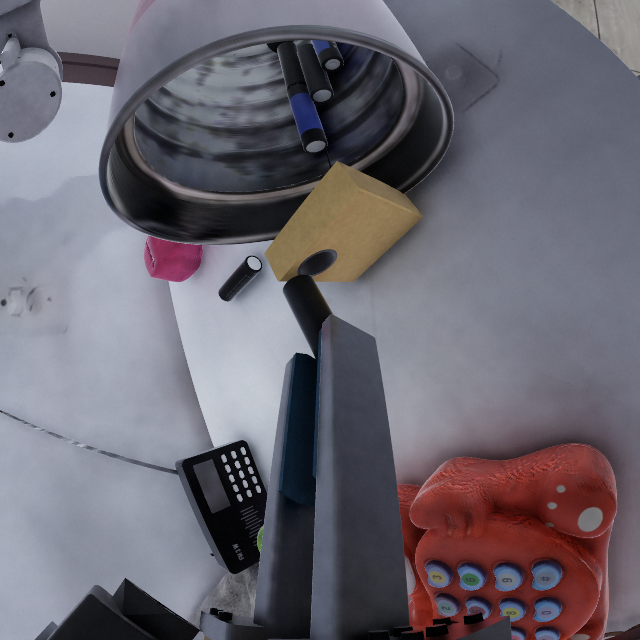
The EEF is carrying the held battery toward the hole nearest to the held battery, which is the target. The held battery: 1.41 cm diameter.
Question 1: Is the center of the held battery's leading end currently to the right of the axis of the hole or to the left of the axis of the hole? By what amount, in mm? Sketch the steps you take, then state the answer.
Leading end at [296, 283], hole at [317, 263]
Gap along the axis ≈ 1.9 mm
Pushed straight in, it lands at [294, 279]
Its miss has a component of 28.0 px to the left
Scale that way ≈ 2.36 px/mm
Offset = 28.0 / 2.36 = 11.9 mm
Answer: Left, 11.9 mm
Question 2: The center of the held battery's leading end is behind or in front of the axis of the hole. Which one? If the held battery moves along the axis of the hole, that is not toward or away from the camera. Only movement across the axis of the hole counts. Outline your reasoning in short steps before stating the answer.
Leading end at [296, 283], hole at [317, 263]
Gap along the axis ≈ 1.9 mm
Pushed straight in, it lands at [294, 279]
Its miss has a component of 2.6 px away from the viewer
Scale that way ≈ 1.07 px/mm
Offset = 2.6 / 1.07 = 2.4 mm
Answer: Behind
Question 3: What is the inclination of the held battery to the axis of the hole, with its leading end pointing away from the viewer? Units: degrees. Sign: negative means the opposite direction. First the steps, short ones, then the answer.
Leading end at [296, 283]
20 mm back along its center line: [316, 319]
If it were straight, that would be at [317, 322]
The difference has a component of 2.6 px toward the viewer
At about 0.8 px/mm, that's 2.6 / 0.8 = 3.2 mm
Its back end leans asin(3.2 / 20) = 9° that way, so its leading end points away from the viewer
Answer: 9
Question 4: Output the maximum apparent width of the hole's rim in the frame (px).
37 px
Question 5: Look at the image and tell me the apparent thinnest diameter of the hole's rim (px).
17 px
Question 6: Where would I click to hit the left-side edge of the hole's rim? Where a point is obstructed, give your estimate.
[301, 272]
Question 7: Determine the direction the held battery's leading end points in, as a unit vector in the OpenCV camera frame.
[-0.42, -0.78, 0.46]
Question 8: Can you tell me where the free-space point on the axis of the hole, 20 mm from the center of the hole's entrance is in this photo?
[340, 302]
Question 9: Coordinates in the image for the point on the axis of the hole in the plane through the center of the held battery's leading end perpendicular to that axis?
[319, 267]
